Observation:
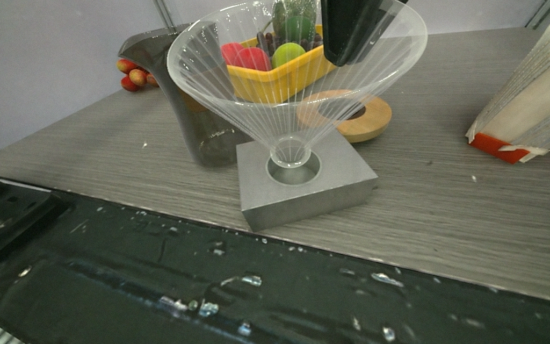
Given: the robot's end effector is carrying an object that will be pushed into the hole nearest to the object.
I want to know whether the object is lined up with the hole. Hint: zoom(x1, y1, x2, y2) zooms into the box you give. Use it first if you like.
zoom(160, 0, 400, 240)
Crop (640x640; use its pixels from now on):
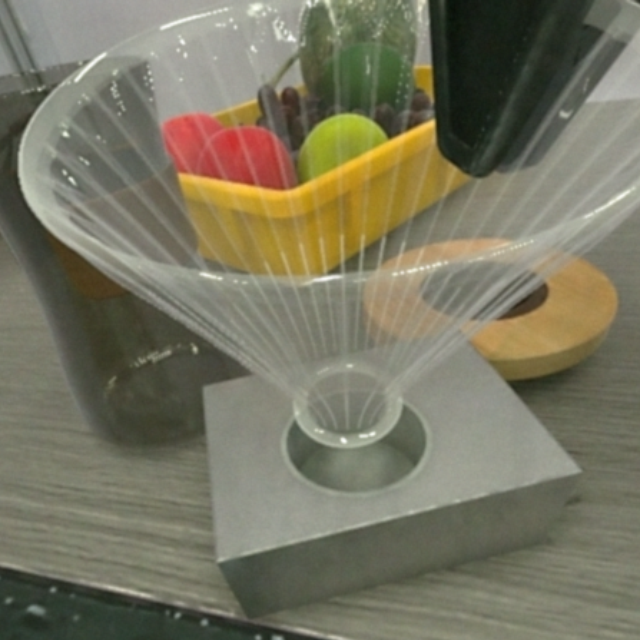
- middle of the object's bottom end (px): (347, 403)
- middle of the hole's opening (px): (354, 436)
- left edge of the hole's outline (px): (286, 440)
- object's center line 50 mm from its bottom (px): (342, 259)
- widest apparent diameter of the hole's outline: 140 px
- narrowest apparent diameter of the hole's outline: 100 px
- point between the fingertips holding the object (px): (457, 144)
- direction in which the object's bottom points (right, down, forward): [0.10, 0.51, 0.86]
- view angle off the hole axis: 44 deg
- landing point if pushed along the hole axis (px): (348, 430)
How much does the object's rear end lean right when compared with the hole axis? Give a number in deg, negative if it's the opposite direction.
+1
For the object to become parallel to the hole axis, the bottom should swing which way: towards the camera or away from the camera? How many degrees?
towards, 11 deg
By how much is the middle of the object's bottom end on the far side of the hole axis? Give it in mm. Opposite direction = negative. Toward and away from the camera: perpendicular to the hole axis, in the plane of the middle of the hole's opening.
+2.9
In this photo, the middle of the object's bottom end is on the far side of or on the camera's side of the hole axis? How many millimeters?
far side, 2.9 mm
